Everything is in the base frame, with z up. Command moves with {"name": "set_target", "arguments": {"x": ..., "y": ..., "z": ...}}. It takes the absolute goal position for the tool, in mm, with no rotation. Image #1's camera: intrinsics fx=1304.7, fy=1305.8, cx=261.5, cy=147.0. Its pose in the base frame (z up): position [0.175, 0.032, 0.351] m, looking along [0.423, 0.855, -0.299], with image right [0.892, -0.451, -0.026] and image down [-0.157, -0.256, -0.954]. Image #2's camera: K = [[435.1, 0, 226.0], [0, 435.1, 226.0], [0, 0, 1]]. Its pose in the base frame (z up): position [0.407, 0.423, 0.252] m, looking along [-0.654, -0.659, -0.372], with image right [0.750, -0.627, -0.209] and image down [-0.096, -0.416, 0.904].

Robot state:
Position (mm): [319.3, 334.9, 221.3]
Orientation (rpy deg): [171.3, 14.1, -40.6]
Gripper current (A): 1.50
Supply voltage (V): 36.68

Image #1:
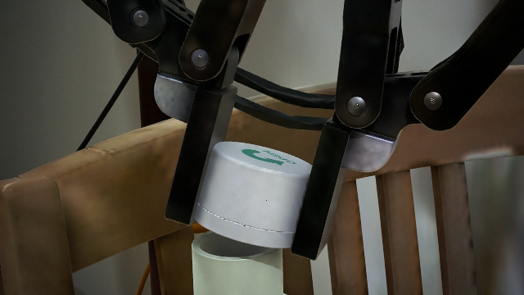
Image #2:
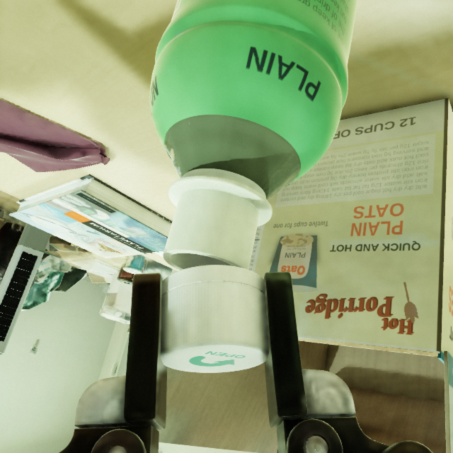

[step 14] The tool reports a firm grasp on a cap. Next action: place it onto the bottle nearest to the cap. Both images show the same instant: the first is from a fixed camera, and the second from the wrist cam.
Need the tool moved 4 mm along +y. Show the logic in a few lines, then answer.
Now at [319.3, 334.9, 221.3]
Move by [0.0, 4.0, 0.0]
x: 319.3 + 0.0 = 319.3
y: 334.9 + 4.0 = 338.9
z: 221.3 + 0.0 = 221.3
Answer: {"name": "set_target", "arguments": {"x": 319.3, "y": 338.9, "z": 221.3}}
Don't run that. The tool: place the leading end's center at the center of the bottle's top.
{"name": "set_target", "arguments": {"x": 317.9, "y": 338.8, "z": 216.3}}
